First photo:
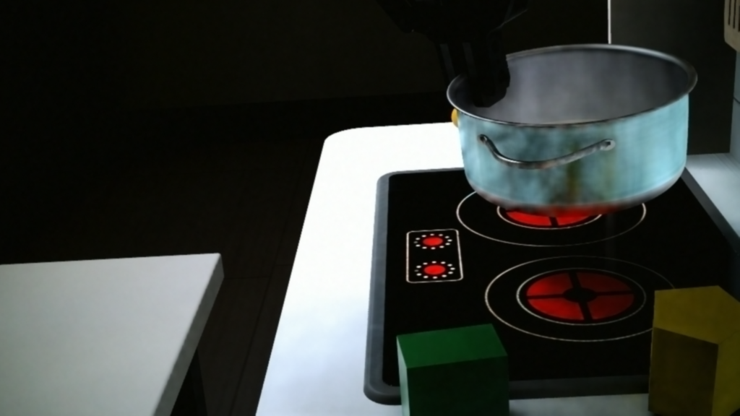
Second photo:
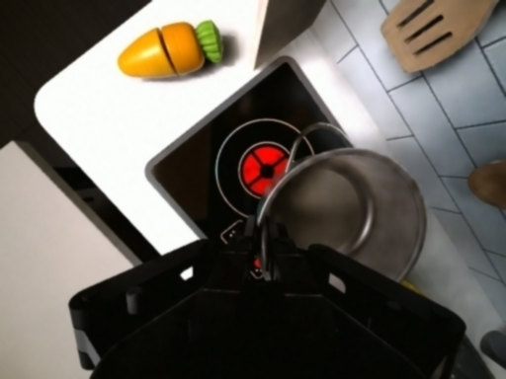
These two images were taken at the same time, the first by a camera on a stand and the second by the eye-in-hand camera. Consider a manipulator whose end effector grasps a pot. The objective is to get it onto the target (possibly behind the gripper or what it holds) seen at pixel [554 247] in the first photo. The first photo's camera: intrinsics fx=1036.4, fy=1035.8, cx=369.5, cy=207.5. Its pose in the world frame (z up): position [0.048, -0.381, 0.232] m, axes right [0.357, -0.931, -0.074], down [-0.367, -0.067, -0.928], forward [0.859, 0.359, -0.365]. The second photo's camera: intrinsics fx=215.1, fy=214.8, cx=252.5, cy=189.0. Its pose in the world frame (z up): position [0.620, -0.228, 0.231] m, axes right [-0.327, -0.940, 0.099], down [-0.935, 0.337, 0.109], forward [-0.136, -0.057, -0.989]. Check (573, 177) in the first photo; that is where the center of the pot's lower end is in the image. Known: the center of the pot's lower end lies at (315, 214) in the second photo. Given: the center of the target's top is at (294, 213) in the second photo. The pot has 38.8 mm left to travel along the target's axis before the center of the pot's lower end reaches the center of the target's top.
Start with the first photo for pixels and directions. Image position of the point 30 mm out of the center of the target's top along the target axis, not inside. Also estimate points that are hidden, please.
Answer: (554, 195)

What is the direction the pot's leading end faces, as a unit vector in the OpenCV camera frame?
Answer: [0.13, 0.90, 0.42]

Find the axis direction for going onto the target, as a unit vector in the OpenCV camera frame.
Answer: [0.07, 0.93, 0.37]

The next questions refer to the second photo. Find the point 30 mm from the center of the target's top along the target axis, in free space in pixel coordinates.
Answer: (303, 220)

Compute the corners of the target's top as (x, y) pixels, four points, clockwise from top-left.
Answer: (147, 170), (286, 59), (418, 249), (301, 344)

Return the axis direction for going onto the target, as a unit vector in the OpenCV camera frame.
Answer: [-0.10, -0.11, 0.99]

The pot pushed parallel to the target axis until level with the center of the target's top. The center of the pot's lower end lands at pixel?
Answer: (301, 206)

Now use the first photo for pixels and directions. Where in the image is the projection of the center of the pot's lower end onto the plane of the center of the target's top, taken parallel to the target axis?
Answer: (574, 246)

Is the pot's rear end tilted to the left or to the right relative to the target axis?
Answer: left

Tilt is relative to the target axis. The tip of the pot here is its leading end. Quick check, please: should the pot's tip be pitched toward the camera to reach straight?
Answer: Yes

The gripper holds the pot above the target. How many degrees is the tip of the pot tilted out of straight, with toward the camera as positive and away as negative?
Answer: -4°

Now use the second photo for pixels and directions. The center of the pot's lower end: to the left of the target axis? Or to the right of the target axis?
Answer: right

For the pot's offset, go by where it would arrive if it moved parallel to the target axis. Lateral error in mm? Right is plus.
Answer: 7 mm

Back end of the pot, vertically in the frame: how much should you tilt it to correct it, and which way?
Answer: 5°, up

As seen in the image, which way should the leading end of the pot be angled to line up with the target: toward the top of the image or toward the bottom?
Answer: bottom
